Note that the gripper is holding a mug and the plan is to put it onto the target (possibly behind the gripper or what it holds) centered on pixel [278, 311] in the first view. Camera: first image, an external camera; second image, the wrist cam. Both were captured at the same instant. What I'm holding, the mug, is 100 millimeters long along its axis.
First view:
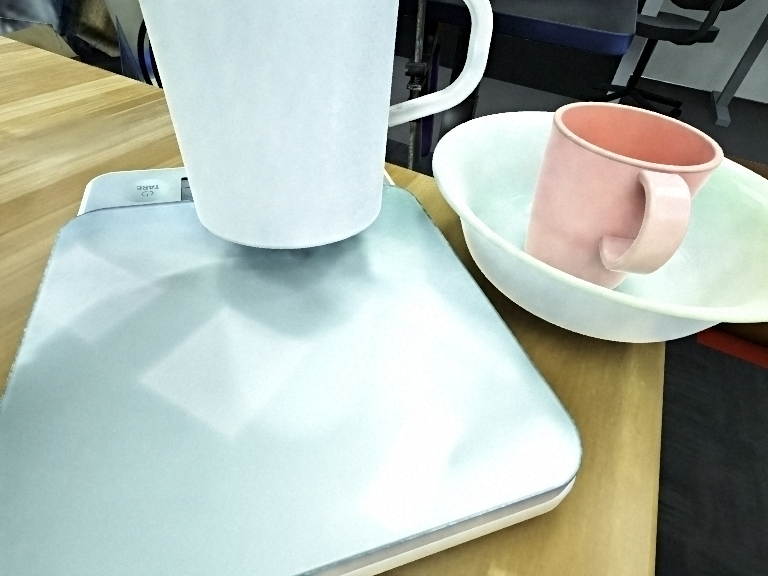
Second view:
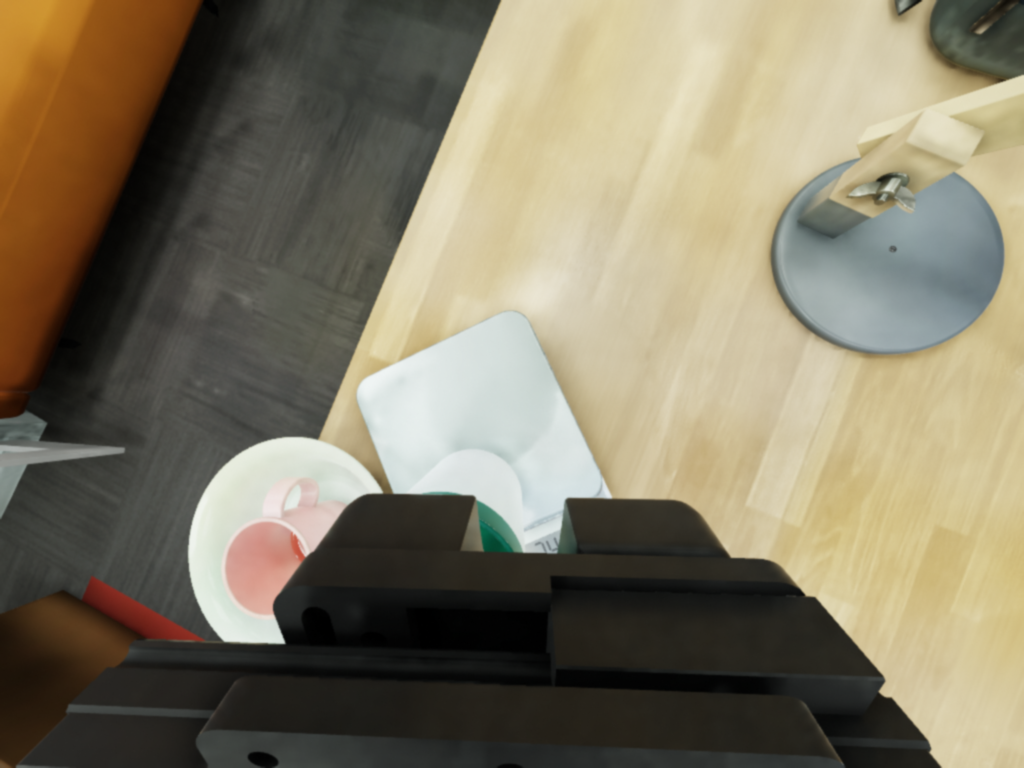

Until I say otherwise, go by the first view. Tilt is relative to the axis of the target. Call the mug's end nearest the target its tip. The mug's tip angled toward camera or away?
toward
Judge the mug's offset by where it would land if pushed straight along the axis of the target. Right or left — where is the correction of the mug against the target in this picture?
Left
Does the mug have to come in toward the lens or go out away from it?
in
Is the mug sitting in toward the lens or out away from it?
out
